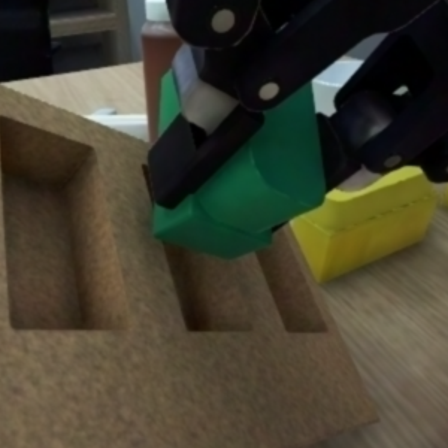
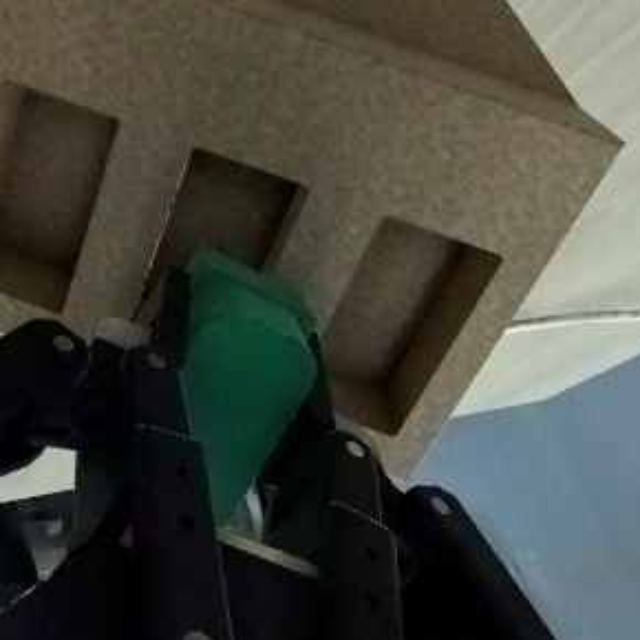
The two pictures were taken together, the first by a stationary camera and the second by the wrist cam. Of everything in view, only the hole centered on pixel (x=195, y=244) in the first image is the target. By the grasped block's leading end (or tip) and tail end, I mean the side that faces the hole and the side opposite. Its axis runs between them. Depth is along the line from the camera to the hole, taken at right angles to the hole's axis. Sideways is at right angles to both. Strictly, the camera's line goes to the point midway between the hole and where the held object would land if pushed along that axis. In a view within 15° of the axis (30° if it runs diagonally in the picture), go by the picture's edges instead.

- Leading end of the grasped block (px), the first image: [194, 166]
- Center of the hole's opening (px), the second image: [210, 268]

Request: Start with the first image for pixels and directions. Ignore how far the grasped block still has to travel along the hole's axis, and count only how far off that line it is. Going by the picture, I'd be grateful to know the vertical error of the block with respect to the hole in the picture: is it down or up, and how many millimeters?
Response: Up, 21 mm

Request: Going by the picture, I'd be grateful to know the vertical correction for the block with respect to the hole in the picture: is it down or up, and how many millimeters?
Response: Down, 21 mm

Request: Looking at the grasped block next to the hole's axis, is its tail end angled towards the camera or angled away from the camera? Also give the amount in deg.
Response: Towards, 14°

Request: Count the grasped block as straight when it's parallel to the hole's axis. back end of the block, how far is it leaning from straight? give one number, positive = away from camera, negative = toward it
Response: -14°
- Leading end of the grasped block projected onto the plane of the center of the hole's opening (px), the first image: [168, 189]
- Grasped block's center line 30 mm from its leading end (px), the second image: [205, 422]
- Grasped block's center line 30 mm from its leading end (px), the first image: [259, 119]
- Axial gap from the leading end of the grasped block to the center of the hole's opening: 14 mm
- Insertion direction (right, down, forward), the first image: [-0.60, 0.50, 0.62]

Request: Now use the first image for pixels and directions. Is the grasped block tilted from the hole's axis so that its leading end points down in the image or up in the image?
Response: Up

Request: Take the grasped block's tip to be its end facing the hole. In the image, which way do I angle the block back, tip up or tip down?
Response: Tip down
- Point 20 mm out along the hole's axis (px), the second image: [201, 305]
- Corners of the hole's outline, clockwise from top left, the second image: [191, 144], [311, 187], [227, 376], [123, 338]
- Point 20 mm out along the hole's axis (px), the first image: [237, 213]
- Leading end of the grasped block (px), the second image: [195, 368]

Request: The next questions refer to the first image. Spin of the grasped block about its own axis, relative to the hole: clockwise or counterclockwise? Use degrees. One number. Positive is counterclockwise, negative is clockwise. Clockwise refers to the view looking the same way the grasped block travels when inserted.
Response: -9

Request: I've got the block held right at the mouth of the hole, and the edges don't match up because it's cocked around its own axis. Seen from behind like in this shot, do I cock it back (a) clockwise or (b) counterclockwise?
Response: b
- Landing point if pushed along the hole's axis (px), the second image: [202, 339]
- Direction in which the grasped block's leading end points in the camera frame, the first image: [-0.53, 0.30, 0.79]
